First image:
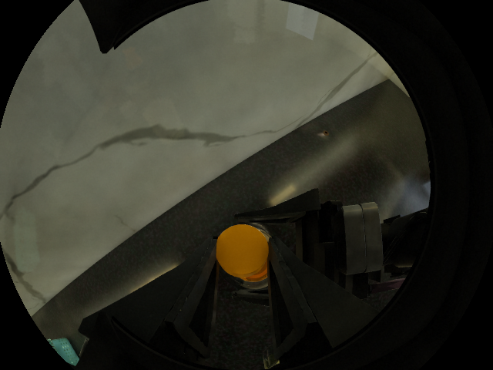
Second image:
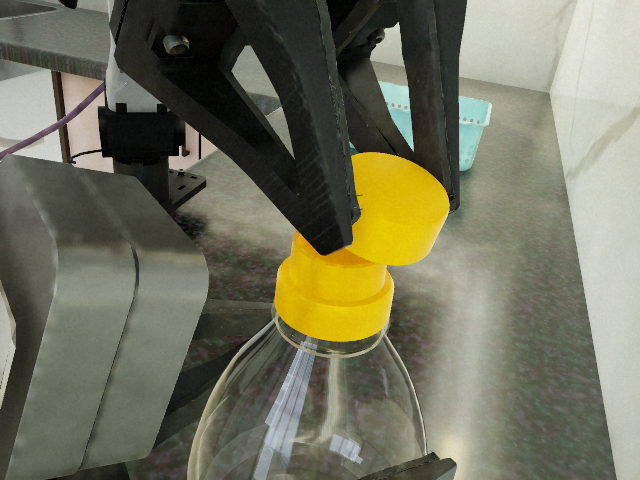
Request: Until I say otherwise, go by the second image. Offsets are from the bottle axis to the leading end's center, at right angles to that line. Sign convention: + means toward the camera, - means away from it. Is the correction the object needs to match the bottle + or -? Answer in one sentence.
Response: The correction is +.
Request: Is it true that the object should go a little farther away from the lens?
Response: No
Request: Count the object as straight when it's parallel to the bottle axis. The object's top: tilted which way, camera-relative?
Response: Toward the camera.
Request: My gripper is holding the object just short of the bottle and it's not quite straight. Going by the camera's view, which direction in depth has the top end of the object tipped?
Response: Toward the camera
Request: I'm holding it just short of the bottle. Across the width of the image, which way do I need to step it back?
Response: To the left.
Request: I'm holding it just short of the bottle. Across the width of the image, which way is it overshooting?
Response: To the right.
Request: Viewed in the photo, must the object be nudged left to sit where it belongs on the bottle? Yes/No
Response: Yes
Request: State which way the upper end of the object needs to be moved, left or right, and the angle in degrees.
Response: Left, 9 degrees
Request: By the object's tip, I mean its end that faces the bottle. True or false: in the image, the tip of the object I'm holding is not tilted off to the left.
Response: False
